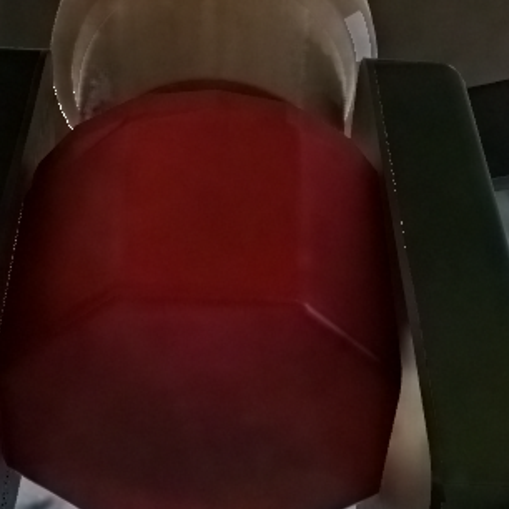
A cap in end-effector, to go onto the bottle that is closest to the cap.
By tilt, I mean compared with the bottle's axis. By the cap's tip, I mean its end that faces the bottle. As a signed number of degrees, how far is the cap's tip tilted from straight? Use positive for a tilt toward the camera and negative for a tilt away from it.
+13°
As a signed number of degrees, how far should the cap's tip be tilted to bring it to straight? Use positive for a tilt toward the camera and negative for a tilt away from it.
-13°
